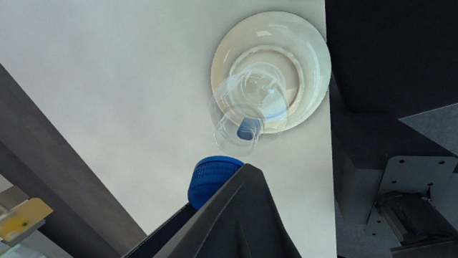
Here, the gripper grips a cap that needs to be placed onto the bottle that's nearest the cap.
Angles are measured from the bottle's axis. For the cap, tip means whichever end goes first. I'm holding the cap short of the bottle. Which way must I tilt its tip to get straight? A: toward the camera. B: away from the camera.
B
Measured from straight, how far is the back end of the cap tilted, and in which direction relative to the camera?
6°, away from the camera
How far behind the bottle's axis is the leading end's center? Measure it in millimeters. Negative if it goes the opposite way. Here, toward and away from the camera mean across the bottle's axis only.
15
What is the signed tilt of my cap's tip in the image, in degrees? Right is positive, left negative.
-15°
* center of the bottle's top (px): [234, 139]
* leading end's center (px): [222, 174]
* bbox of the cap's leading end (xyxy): [194, 155, 251, 188]
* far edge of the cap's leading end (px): [215, 187]
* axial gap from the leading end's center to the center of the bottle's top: 14 mm
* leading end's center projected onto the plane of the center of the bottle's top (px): [230, 157]
